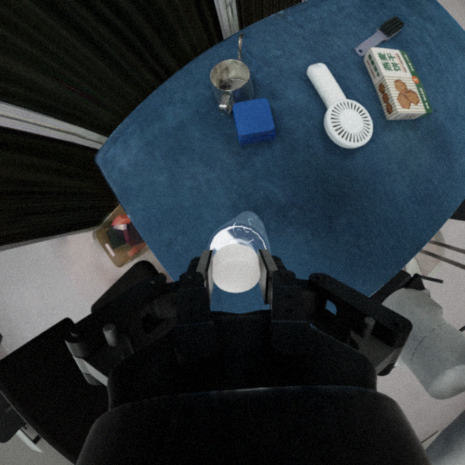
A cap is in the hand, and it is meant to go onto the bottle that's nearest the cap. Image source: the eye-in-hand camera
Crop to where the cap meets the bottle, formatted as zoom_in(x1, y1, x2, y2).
zoom_in(180, 210, 280, 310)
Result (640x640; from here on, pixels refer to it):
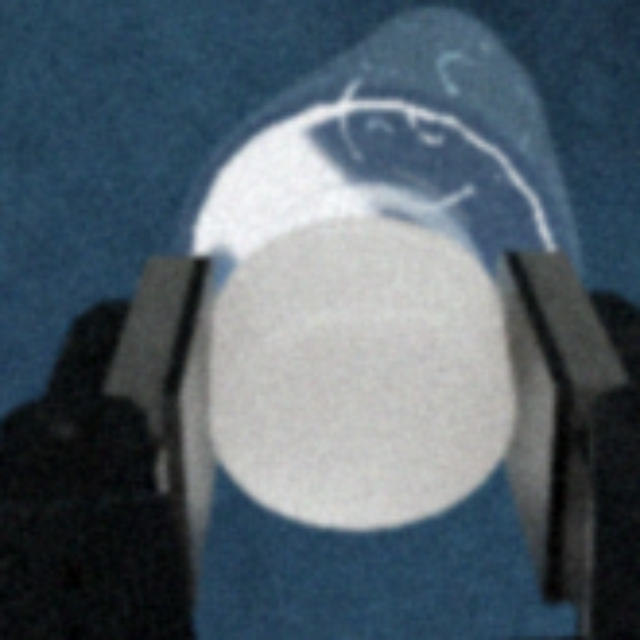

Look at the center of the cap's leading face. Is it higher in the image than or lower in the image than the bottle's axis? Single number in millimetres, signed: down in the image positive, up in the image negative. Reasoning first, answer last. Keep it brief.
Leading end at (357, 336), bottle at (368, 304)
Gap along the axis ≈ 32.0 mm
Pushed straight on, it lands at (382, 269)
Its miss has a component of 34.7 px up in the image
Scale that way ≈ 7.48 px/mm
Offset = 34.7 / 7.48 = 4.6 mm
Final answer: -4.6

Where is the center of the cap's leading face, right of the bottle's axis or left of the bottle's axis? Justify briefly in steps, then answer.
Leading end at (357, 336), bottle at (368, 304)
Gap along the axis ≈ 32.0 mm
Pushed straight on, it lands at (382, 269)
Its miss has a component of 13.9 px right
Scale that way ≈ 7.68 px/mm
Offset = 13.9 / 7.68 = 1.8 mm
Final answer: right

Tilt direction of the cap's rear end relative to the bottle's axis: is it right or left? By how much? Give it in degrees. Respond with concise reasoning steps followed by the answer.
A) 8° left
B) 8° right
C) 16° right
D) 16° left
Leading end at (357, 336)
10 mm back along its center line: (361, 398)
If it were straight, that would be at (347, 362)
The difference has a component of 13.3 px right
At about 9.77 px/mm, that's 13.3 / 9.77 = 1.4 mm
Its rear end leans asin(1.4 / 10) = 8° that way, so its leading end points left
Final answer: B

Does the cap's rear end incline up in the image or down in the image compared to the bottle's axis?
down
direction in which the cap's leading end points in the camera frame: [-0.03, -0.53, 0.85]
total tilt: 25°
